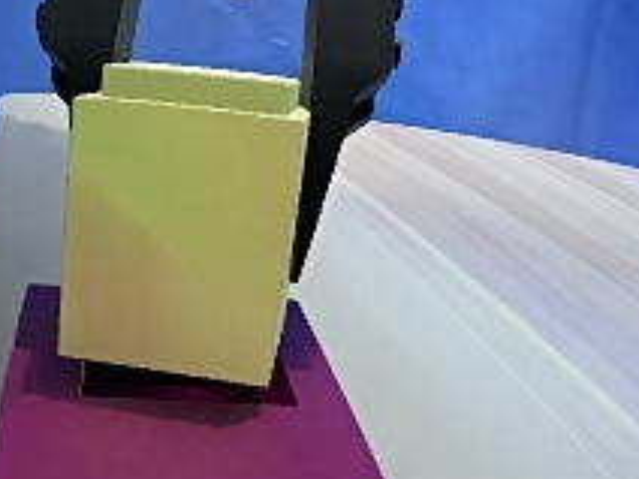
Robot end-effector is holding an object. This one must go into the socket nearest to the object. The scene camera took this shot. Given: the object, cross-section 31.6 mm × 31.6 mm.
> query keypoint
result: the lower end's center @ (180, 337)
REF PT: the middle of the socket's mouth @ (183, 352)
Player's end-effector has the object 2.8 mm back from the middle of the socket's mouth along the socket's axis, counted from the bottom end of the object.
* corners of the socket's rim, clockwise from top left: (86, 308), (265, 319), (299, 406), (80, 395)
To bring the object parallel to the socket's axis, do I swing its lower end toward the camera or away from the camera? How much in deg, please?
5 degrees away
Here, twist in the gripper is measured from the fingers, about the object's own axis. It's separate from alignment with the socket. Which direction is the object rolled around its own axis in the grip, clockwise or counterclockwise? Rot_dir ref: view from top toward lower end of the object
clockwise
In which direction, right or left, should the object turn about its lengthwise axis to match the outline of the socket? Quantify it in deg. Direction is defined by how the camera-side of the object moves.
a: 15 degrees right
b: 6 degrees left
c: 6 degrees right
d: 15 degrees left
a
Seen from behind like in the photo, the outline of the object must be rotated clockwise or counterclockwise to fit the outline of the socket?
counterclockwise
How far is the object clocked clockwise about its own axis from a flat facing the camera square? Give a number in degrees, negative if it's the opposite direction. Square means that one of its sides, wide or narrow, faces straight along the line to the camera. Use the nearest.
9
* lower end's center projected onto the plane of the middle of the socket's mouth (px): (178, 352)
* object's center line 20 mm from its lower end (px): (192, 217)
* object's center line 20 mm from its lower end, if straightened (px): (192, 219)
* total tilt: 5 degrees
